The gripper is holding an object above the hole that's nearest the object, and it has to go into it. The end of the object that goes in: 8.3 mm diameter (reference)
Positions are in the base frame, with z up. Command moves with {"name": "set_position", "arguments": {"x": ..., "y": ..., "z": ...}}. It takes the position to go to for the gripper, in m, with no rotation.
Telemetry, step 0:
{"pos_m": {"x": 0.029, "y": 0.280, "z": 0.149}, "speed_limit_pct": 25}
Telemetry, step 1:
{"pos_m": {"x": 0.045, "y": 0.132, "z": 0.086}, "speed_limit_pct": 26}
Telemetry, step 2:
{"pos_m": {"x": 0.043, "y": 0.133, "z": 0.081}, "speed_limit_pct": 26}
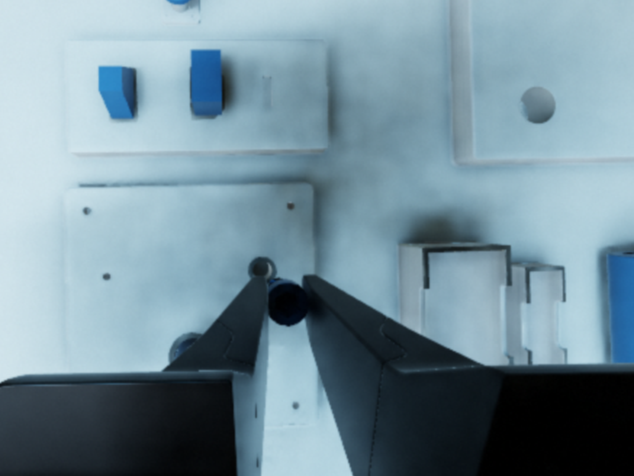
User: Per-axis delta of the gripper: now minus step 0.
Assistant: {"x": 0.014, "y": -0.147, "z": -0.068}
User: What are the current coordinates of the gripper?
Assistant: {"x": 0.043, "y": 0.133, "z": 0.081}
